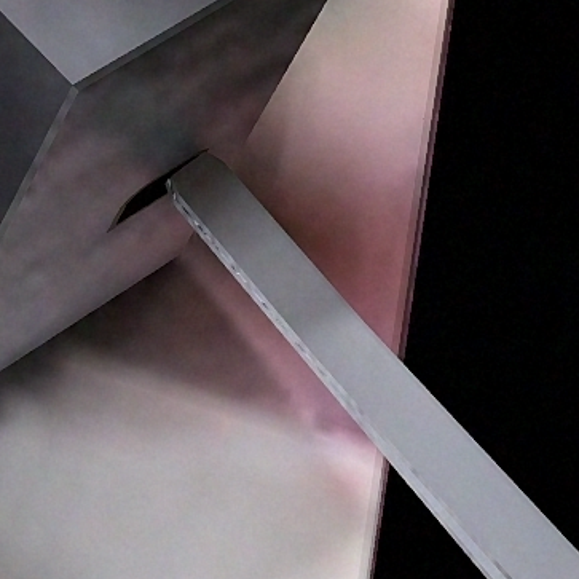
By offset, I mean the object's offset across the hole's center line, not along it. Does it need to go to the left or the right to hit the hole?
left

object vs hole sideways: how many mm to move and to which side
3.7 mm, left

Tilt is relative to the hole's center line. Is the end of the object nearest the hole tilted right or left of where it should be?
right

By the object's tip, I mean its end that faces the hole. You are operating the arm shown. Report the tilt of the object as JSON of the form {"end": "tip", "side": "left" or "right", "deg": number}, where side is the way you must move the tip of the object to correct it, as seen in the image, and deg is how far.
{"end": "tip", "side": "left", "deg": 3}

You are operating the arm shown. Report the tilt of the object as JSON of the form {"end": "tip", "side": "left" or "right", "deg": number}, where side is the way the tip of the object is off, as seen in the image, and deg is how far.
{"end": "tip", "side": "right", "deg": 3}

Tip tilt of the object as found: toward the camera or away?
As found, the tip is tilted 9° toward the camera.

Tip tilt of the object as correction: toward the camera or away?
As correction, the tip should be tilted 9° away from the camera.
